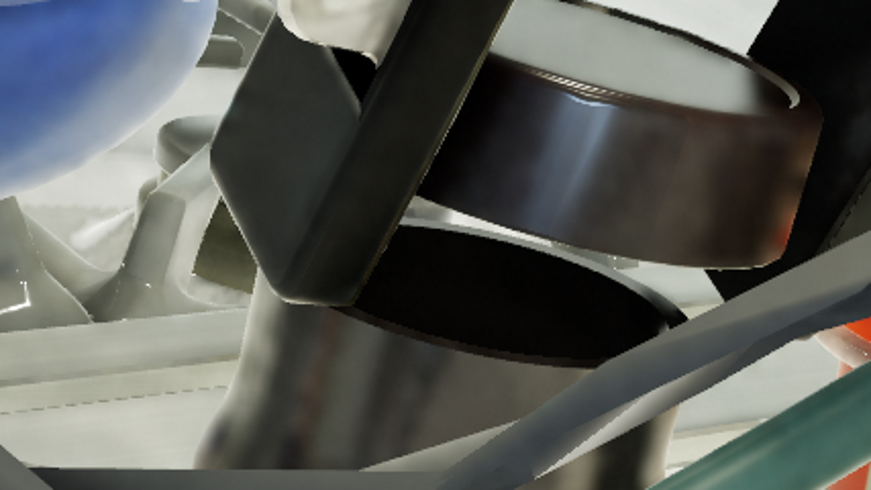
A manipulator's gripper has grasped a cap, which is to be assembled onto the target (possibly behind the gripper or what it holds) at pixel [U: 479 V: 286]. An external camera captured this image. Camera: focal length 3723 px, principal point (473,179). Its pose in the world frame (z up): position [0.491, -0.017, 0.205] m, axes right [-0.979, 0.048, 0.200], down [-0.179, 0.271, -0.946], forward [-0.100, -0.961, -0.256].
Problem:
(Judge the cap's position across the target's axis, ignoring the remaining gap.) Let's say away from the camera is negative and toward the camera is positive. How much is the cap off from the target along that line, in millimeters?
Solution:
-5.1 mm
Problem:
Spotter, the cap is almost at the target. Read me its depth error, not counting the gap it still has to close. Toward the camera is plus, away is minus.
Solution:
-5.1 mm
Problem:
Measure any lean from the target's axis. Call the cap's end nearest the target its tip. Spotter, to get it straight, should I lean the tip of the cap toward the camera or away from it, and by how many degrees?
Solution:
Away from the camera, 2°
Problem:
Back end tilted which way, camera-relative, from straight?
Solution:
Away from the camera.
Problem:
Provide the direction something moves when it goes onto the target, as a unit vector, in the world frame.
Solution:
[0.00, 0.00, -1.00]
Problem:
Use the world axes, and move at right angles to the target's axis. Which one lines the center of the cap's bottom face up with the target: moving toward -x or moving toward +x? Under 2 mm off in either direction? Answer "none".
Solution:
+x
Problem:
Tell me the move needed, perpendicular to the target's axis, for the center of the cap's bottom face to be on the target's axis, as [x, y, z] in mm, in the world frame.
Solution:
[4.5, 4.6, 0.0]
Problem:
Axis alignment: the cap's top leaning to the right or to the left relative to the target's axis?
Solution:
right
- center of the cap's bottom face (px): (546,184)
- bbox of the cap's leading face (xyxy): [309, 103, 783, 271]
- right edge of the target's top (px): (698,333)
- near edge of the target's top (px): (464,352)
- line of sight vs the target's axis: 74 degrees
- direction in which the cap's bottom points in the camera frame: [-0.26, 0.94, 0.22]
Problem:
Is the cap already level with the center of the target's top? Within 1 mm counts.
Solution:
no
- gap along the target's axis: 9.4 mm
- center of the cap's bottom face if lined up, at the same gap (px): (500,188)
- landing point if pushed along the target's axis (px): (525,280)
